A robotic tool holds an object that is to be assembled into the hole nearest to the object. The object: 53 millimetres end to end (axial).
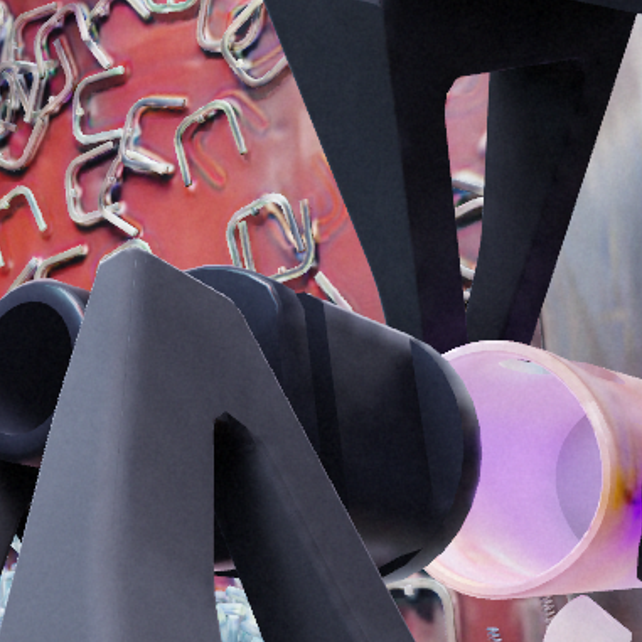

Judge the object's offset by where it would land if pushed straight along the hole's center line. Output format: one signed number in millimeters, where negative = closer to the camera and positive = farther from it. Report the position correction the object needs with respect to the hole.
-2.2
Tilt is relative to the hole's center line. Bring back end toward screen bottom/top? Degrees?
Toward screen bottom, 4°
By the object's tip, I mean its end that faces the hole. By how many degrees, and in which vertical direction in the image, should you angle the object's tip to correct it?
4° up
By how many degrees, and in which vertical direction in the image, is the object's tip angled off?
4° down
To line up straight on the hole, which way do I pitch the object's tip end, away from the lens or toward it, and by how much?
Away from the lens, 2°
